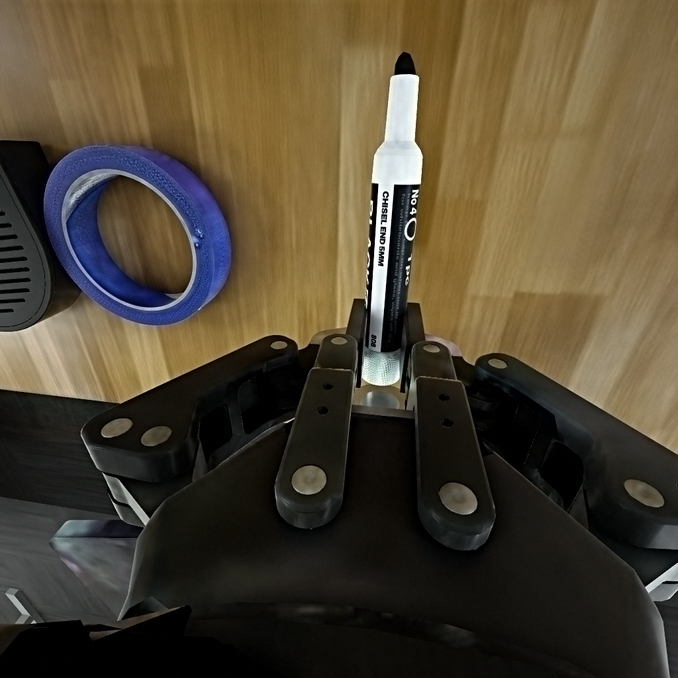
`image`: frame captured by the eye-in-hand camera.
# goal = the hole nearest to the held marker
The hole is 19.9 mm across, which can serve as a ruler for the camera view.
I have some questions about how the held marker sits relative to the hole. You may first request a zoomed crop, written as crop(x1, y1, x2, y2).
crop(270, 250, 540, 520)
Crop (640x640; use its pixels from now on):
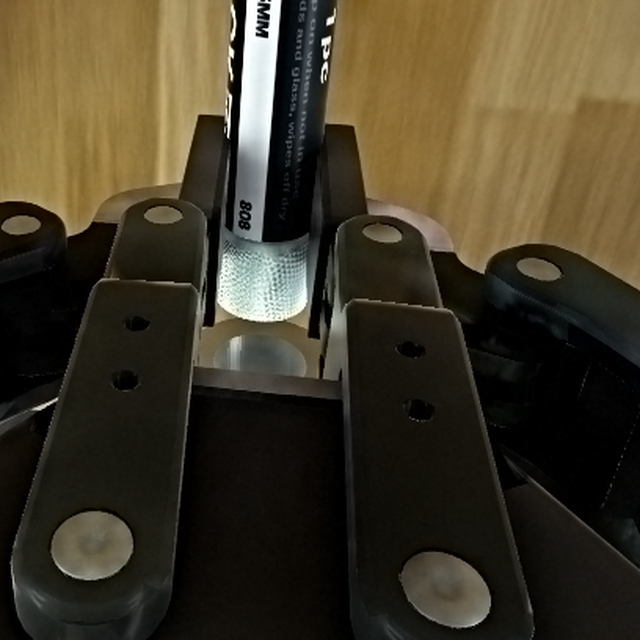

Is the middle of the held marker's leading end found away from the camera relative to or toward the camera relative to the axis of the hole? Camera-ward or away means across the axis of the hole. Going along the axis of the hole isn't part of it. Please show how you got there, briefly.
Leading end at (260, 295), hole at (259, 362)
Gap along the axis ≈ 21.9 mm
Pushed straight in, it lands at (255, 382)
Its miss has a component of 20.0 px toward the camera
Scale that way ≈ 3.06 px/mm
Offset = 20.0 / 3.06 = 6.5 mm
Answer: toward

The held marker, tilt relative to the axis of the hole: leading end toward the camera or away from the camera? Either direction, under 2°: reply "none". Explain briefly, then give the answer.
If it were straight, the held marker would be seen about 56° from end-on
It's seen about 56° from end-on
Its rear end leans 56 - 56 = 0°
Answer: none

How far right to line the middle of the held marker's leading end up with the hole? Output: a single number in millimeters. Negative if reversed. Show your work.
Leading end at (260, 295), hole at (259, 362)
Gap along the axis ≈ 21.9 mm
Pushed straight in, it lands at (255, 382)
Its miss has a component of 3.3 px left
Scale that way ≈ 4.75 px/mm
Offset = 3.3 / 4.75 = 0.7 mm
Answer: +0.7

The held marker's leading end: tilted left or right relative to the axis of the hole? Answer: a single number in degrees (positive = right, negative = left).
-1
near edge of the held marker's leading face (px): (258, 322)
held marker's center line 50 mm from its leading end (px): (281, 44)
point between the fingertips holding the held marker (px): (269, 169)
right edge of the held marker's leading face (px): (307, 299)
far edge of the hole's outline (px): (261, 334)
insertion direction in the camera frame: [0.01, 0.88, 0.48]
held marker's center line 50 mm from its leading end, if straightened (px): (275, 45)
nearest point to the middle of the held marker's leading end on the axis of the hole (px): (265, 277)
